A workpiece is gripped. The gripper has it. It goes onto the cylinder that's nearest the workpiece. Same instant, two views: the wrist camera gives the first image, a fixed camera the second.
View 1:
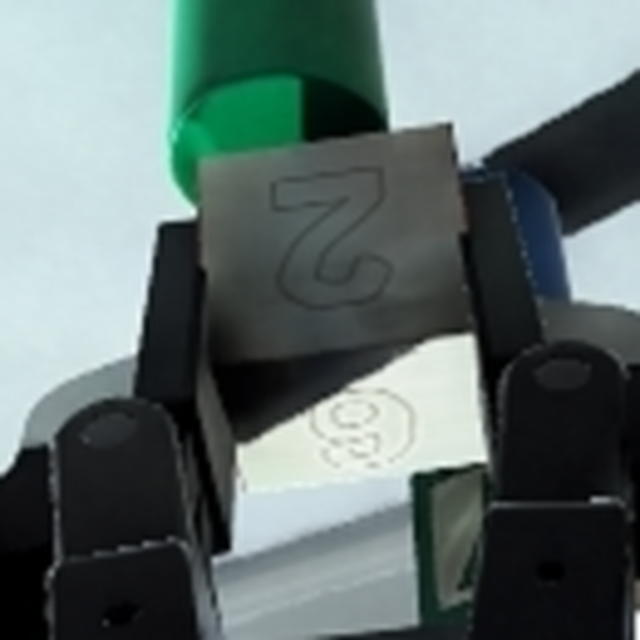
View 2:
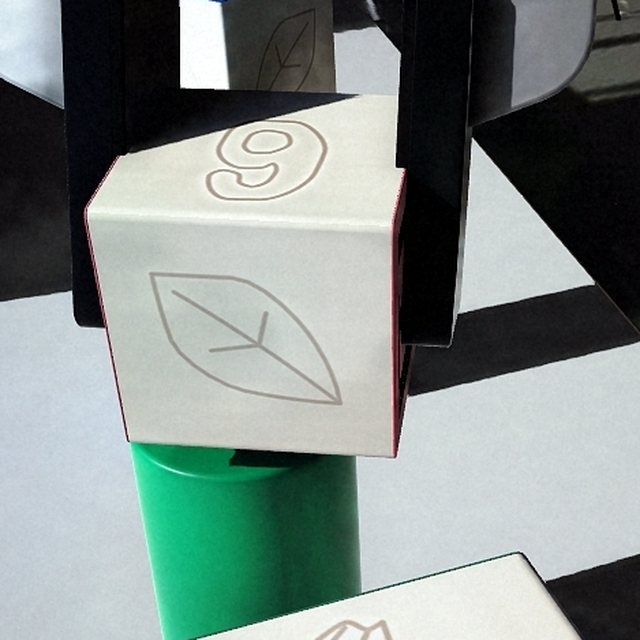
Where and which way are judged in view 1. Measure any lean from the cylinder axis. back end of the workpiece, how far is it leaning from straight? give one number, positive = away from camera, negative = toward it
+5°
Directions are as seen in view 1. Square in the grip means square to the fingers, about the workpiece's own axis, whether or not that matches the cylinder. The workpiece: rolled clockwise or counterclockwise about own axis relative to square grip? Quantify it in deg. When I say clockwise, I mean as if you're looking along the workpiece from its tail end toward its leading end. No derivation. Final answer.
0°
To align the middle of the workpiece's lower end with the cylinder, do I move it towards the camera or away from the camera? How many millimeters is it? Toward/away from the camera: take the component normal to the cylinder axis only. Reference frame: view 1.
2.3 mm towards
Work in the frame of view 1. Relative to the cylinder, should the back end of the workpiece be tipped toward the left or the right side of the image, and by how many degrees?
Toward the left side, 2 degrees
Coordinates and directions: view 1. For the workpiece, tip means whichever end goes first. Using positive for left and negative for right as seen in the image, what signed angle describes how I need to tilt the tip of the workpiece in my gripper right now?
-2°
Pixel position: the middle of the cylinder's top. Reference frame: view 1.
(280, 159)
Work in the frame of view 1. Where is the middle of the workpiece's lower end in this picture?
(337, 210)
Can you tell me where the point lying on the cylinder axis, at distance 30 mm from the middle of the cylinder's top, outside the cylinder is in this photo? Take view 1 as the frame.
(285, 346)
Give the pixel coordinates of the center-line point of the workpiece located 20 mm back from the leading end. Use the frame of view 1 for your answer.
(350, 345)
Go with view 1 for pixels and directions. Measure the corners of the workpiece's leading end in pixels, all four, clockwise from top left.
(192, 153), (450, 114), (468, 261), (237, 294)
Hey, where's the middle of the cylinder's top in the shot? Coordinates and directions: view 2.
(241, 407)
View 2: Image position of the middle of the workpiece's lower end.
(284, 374)
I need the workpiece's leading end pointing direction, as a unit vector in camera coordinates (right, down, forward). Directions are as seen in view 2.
[0.01, 0.78, 0.63]
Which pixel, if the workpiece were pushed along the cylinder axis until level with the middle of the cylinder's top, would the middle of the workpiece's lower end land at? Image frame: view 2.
(288, 424)
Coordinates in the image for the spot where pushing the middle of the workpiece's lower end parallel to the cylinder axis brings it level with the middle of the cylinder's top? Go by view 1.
(335, 169)
